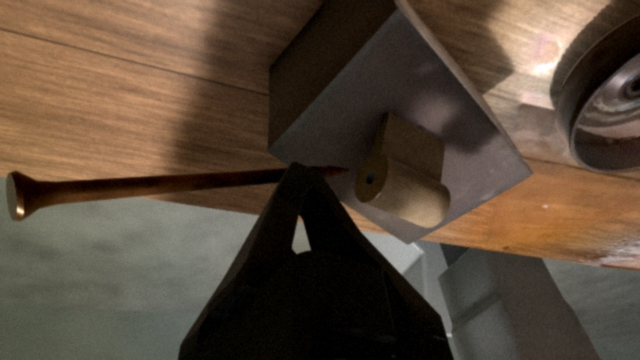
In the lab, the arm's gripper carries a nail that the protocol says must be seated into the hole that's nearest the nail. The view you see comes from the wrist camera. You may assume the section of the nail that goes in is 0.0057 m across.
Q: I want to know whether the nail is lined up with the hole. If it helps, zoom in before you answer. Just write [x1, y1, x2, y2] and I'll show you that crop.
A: [280, 100, 380, 200]
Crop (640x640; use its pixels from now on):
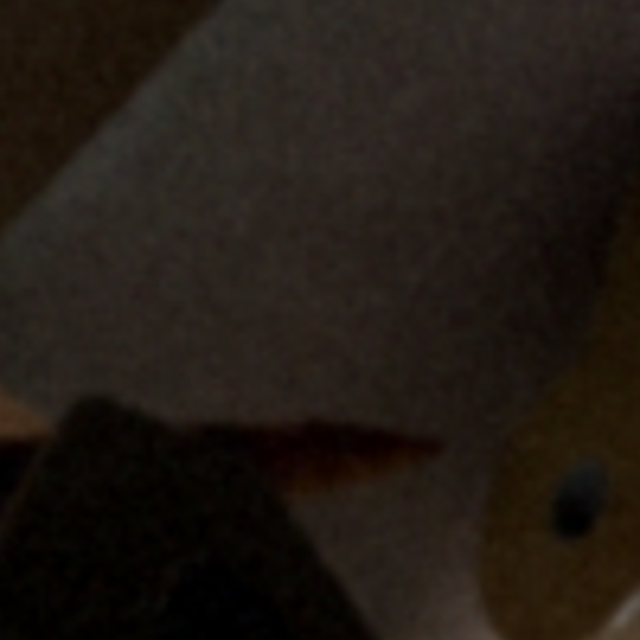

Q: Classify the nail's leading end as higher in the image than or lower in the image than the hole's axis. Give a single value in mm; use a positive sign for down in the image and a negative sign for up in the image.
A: 0.6

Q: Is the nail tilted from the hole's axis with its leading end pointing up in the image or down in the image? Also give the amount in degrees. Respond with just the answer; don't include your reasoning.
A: Up, 16.7 degrees

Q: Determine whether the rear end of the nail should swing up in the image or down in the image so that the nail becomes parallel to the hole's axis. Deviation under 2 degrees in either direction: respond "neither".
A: Up

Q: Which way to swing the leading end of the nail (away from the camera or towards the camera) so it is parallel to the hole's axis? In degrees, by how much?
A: Towards, 25.3 degrees

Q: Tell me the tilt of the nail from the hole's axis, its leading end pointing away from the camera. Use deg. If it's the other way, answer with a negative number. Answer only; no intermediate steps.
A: 25.3
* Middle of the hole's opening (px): (578, 500)
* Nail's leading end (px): (436, 447)
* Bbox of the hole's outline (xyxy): [551, 460, 606, 540]
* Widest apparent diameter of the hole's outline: 85 px
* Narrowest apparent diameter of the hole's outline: 47 px
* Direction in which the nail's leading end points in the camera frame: [0.67, -0.07, 0.74]
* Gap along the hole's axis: 12.2 mm
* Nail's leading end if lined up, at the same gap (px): (454, 446)
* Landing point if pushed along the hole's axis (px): (559, 501)
